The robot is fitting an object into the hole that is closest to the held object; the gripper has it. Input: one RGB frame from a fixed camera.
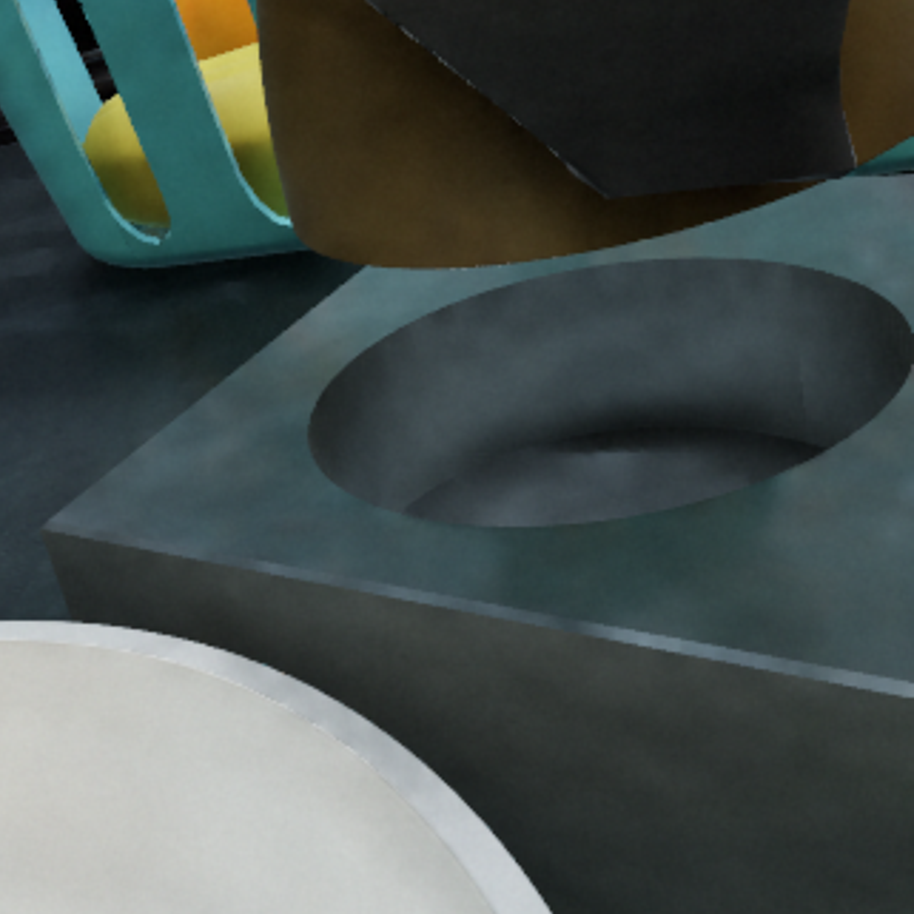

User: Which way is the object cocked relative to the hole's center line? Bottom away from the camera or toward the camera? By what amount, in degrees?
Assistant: 1° toward
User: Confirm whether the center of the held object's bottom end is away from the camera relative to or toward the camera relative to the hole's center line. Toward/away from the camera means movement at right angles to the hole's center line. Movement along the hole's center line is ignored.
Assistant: Toward
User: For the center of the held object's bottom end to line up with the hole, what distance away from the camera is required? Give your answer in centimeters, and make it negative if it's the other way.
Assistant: 1.63
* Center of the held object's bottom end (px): [600, 149]
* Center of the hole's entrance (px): [586, 376]
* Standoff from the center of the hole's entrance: 2.65 cm
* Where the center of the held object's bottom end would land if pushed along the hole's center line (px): [648, 455]
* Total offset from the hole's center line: 1.68 cm
